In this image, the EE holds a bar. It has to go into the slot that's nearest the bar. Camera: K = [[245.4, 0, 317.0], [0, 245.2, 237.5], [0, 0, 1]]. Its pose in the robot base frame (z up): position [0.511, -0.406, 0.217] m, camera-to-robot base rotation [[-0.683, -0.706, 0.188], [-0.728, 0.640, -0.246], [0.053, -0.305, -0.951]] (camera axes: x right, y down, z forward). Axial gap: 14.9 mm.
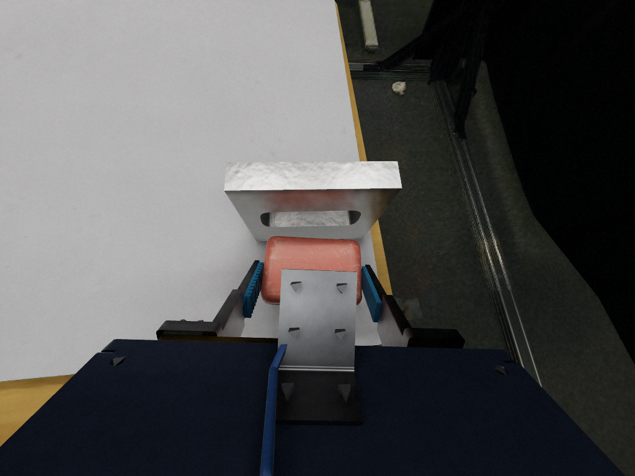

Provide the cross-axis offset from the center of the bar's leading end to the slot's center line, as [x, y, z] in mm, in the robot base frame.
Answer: [1.4, 1.6, 12.2]
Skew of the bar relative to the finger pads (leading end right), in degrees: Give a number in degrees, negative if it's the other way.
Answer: 0
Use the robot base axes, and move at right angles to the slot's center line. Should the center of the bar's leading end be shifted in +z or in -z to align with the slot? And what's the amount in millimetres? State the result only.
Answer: 12 mm +z
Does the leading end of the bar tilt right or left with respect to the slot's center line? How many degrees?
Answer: 5° right
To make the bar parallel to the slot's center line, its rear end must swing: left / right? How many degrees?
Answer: 5° right
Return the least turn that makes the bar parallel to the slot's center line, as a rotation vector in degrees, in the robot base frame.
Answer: [-3, -3, 5]
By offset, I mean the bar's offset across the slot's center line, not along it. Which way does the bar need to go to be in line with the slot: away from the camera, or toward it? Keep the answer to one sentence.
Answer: It needs to go toward the camera.
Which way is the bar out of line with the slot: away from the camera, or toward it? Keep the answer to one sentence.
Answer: It is out of line away from the camera.
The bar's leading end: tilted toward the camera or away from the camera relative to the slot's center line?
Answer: Away
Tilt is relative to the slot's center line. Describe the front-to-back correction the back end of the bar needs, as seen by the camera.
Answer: Leaning away from the camera
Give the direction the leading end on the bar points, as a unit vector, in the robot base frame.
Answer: [0.70, -0.71, -0.08]
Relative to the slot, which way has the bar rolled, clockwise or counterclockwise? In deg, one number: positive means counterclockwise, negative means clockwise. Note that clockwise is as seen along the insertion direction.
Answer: 0
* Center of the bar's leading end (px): (313, 240)
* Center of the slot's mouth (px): (310, 219)
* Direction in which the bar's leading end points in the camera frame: [0.03, -0.92, 0.38]
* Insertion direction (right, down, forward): [-0.05, -0.95, 0.30]
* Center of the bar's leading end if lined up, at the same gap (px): (311, 236)
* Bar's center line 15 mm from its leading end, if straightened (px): (314, 257)
